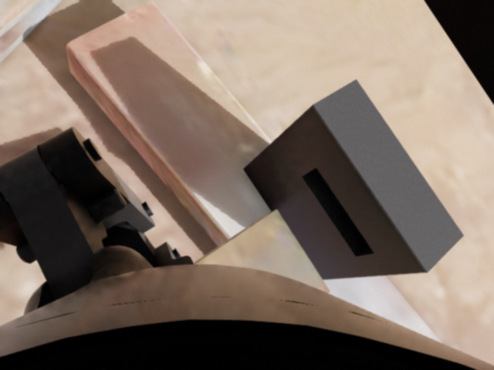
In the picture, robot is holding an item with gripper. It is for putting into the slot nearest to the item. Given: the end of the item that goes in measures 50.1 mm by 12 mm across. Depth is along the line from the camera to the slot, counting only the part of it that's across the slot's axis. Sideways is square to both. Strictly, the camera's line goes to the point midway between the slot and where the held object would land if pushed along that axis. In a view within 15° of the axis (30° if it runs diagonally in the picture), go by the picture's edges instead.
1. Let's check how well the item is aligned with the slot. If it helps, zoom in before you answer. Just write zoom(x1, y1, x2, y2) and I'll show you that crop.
zoom(250, 110, 480, 340)
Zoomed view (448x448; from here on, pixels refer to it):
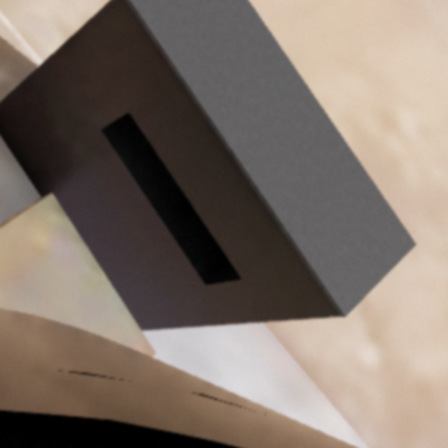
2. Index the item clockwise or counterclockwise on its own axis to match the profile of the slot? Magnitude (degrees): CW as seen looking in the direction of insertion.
0°
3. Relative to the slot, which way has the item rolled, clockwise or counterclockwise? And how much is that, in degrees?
0°
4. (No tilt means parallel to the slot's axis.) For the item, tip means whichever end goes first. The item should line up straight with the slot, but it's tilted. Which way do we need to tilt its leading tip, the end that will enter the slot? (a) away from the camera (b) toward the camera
b
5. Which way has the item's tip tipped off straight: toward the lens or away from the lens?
Away from the lens, by 5°.
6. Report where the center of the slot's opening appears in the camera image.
(168, 201)
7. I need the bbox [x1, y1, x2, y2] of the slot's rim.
[100, 112, 242, 285]
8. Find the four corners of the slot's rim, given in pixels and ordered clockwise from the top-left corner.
(100, 129), (128, 112), (242, 279), (205, 285)
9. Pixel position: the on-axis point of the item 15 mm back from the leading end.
(53, 307)
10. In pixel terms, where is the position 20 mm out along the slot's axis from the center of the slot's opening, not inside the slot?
(119, 239)
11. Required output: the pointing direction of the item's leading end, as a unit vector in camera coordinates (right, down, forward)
[0.74, -0.46, 0.50]
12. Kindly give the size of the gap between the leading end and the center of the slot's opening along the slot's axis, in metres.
0.0333 m
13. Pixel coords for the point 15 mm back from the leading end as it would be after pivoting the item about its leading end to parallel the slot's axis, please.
(51, 308)
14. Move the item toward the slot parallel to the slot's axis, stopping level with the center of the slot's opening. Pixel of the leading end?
(176, 209)
